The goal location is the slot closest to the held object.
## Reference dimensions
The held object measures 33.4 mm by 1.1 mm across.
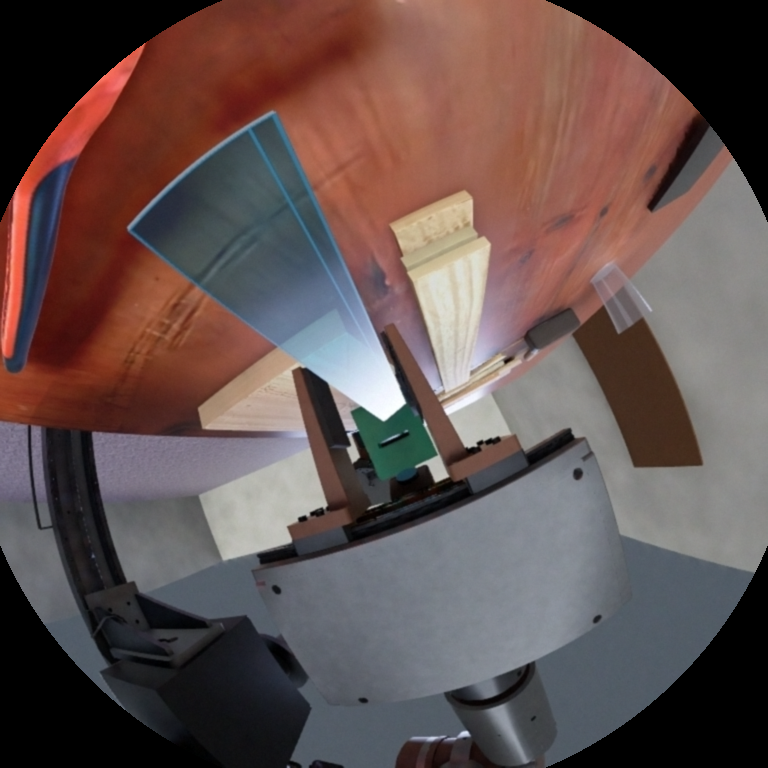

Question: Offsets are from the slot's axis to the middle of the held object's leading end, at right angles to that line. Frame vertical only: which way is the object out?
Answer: Toward the top
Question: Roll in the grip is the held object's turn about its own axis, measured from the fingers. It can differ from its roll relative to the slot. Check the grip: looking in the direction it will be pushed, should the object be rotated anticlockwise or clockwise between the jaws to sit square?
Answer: It should be rotated clockwise between the jaws.
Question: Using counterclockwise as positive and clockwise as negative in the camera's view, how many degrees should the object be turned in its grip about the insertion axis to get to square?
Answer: -17°
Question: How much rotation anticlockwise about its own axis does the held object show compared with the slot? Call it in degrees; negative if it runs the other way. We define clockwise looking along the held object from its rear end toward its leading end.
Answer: 15
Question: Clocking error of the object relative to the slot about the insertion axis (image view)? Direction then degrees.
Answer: CCW 15 deg
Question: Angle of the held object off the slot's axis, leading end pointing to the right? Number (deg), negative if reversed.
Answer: -1
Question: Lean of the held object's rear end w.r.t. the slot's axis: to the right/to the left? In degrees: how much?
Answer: Right, 1°
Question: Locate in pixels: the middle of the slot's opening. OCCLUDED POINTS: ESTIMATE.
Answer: (393, 439)
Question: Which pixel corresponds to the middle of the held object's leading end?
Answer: (394, 411)
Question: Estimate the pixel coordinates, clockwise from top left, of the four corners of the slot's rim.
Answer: (377, 443), (407, 429), (409, 434), (379, 448)
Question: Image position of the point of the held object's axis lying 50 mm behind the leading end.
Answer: (389, 405)
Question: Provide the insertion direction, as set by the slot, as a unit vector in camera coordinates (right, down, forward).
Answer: [0.15, 0.22, 0.96]
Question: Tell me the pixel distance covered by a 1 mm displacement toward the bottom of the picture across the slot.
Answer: 0.9
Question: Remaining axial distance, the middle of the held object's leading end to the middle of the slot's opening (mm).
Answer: Unclear from nearly end-on: roughly 0 to 15 mm. A look from the side would help.
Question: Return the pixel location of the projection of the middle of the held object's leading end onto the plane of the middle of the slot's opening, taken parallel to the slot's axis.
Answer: (394, 412)
